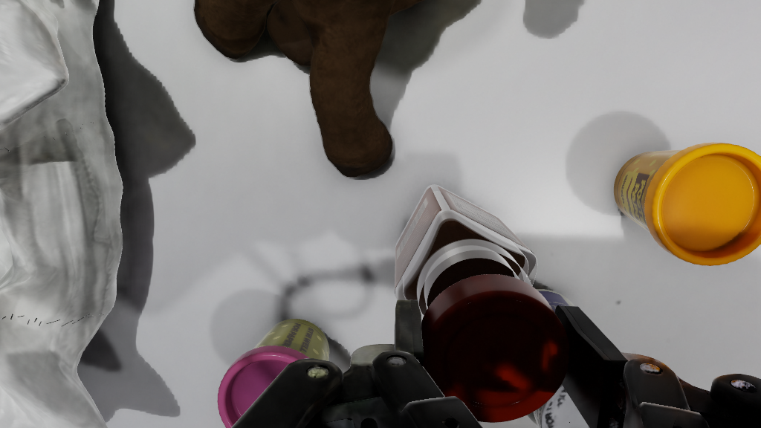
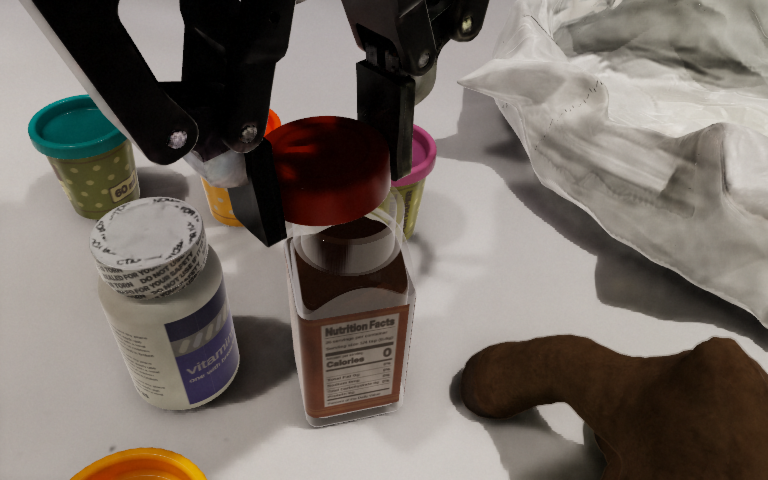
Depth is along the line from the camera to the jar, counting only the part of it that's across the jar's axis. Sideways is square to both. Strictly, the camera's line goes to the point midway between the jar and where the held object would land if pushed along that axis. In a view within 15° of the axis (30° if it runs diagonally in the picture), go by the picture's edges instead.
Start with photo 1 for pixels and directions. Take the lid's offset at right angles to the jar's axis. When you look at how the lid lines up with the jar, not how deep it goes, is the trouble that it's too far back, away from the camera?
Yes
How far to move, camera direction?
9 mm toward the camera.
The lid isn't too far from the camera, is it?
Yes, it is.
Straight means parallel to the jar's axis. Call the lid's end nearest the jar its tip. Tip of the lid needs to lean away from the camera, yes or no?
Yes
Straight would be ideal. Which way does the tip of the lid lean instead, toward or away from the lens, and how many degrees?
Toward the lens, 4.6°
